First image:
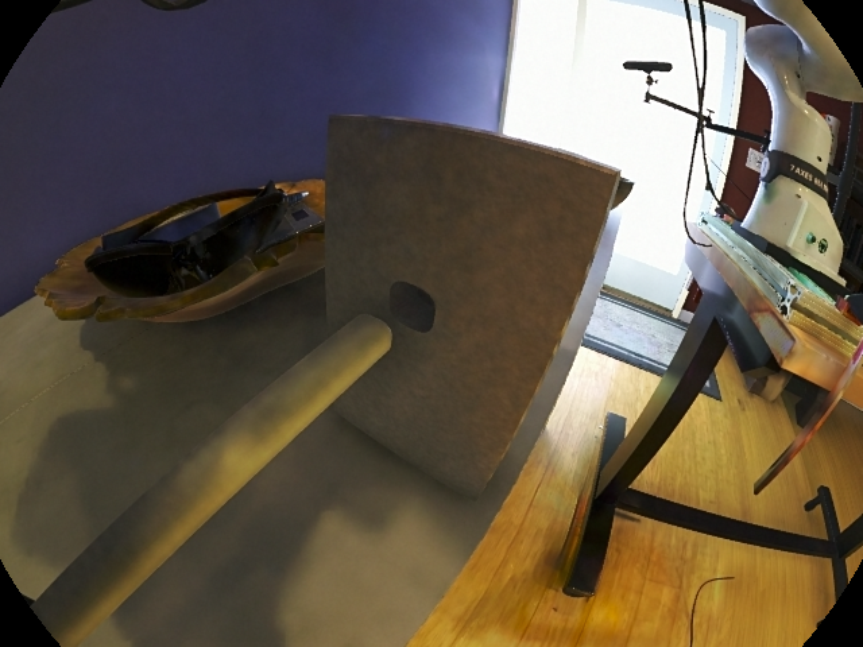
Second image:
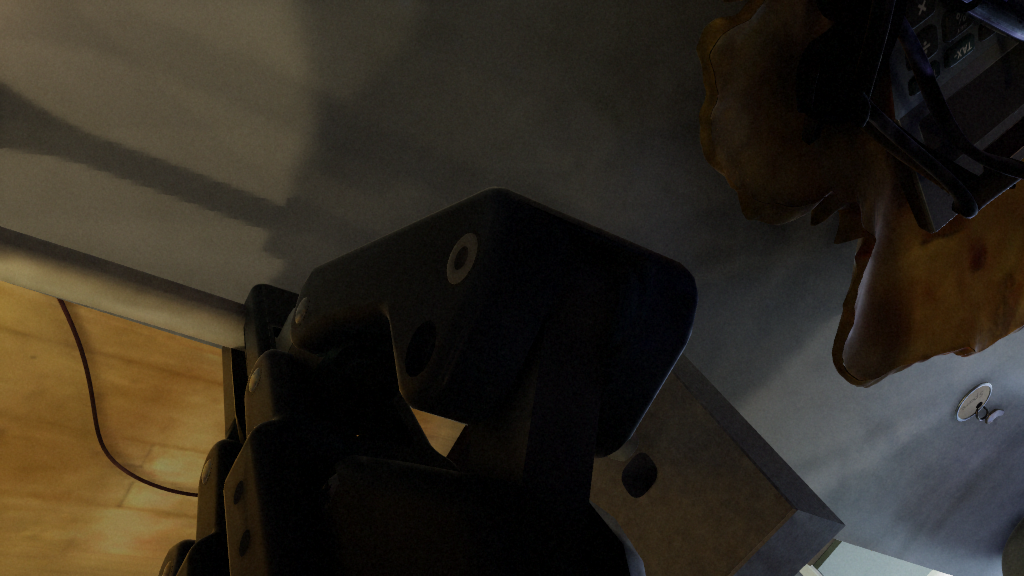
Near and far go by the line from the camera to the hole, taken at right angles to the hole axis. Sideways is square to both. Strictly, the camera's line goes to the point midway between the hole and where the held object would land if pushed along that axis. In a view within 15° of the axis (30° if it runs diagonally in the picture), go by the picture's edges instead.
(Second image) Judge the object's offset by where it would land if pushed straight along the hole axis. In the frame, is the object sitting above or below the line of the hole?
Above
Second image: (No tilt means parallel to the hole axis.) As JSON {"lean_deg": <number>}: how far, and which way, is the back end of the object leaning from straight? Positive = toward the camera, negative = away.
{"lean_deg": -5}
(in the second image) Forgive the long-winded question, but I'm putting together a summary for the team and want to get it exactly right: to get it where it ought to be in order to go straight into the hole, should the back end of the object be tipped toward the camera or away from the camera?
Toward
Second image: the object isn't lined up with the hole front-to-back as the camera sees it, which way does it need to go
forward, toward the camera
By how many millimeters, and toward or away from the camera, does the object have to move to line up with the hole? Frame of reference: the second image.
2.7 mm toward the camera.
